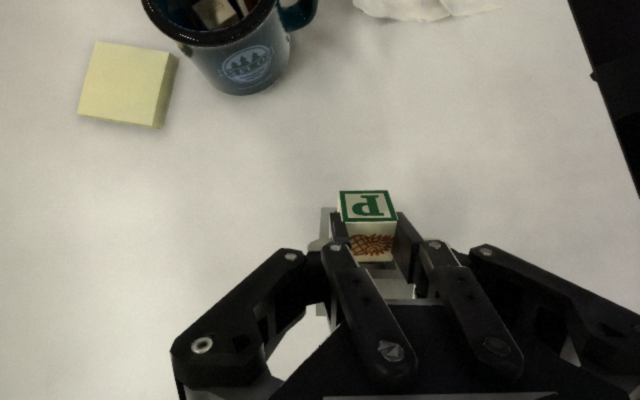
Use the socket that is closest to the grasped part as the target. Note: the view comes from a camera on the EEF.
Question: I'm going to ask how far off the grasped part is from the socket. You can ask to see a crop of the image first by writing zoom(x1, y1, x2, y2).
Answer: zoom(320, 170, 440, 290)
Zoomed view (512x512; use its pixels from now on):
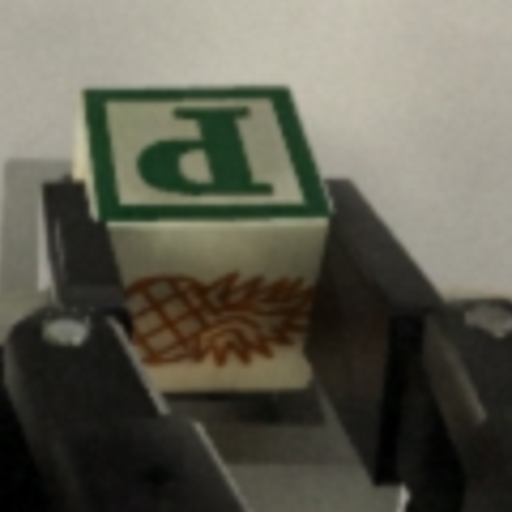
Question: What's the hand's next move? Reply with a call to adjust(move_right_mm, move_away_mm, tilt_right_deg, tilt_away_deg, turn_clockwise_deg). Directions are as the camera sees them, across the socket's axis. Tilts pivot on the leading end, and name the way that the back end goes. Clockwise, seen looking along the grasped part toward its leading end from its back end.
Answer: adjust(0.7, -1.6, -2, 15, 3)
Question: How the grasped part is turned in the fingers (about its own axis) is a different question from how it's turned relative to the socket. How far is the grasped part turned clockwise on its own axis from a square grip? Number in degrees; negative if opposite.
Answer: 1
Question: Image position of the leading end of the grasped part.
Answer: [181, 316]
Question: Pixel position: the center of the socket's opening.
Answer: [184, 356]
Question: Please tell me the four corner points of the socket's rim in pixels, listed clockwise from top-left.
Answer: [64, 297], [284, 301], [328, 425], [67, 420]
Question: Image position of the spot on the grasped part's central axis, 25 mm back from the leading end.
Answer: [196, 176]
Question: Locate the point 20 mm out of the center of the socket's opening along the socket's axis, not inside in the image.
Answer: [192, 227]
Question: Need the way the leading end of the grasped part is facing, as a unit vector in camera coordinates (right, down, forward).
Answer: [0.00, 0.81, 0.58]
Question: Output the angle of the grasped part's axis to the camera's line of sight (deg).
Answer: 47°
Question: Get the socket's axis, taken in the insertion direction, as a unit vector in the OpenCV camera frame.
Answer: [0.00, 0.94, 0.35]
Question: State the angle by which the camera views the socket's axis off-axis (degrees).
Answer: 60°
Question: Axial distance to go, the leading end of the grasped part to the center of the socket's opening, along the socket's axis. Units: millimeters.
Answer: 5 mm
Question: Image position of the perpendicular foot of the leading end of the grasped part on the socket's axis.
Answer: [186, 322]
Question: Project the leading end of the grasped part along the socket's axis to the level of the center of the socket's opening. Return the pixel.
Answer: [179, 349]
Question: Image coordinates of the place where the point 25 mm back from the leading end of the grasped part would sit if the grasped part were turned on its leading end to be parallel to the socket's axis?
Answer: [191, 151]
